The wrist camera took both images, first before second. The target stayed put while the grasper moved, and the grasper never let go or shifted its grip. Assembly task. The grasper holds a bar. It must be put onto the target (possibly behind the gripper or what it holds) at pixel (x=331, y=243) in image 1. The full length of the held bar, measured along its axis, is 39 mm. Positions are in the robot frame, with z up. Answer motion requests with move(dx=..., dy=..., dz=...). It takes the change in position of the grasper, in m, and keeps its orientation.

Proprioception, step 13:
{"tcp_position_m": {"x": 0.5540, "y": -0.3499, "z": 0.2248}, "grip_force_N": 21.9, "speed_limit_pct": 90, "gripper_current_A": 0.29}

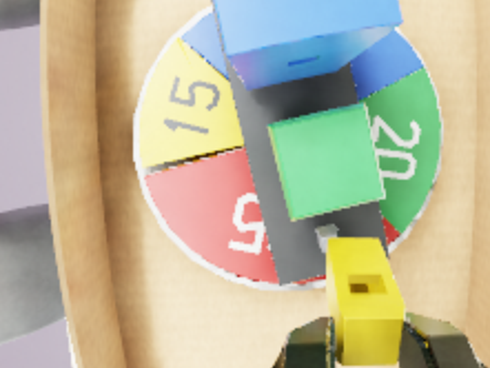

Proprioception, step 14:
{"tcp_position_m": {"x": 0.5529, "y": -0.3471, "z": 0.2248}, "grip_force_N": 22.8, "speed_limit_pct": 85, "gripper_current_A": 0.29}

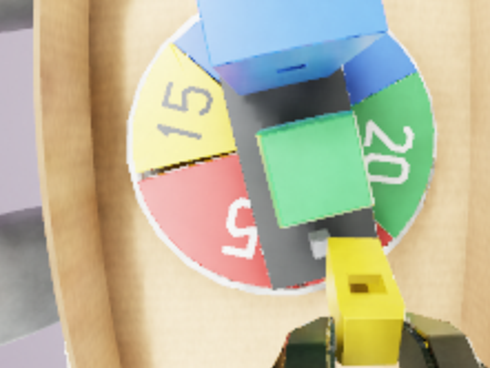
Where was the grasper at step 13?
{"x": 0.5540, "y": -0.3499, "z": 0.2248}
